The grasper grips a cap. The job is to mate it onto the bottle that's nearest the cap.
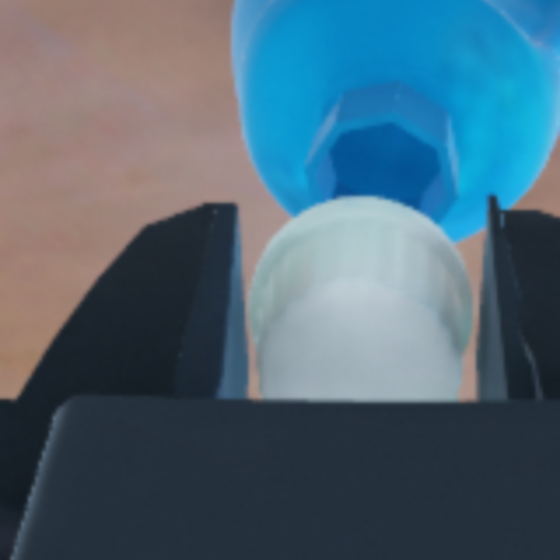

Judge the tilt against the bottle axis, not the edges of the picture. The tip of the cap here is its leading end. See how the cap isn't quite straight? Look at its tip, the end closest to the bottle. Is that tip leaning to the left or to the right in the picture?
Left
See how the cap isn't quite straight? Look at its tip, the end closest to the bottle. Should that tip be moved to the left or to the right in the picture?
Right
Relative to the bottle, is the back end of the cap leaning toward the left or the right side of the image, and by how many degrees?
Toward the right side, 2 degrees
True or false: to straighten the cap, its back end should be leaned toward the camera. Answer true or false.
false
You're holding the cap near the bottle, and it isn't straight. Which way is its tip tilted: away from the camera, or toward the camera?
away
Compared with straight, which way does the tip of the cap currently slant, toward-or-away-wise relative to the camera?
Away from the camera
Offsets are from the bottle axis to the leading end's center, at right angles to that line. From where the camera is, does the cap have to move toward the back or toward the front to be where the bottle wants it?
front
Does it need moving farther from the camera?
No.
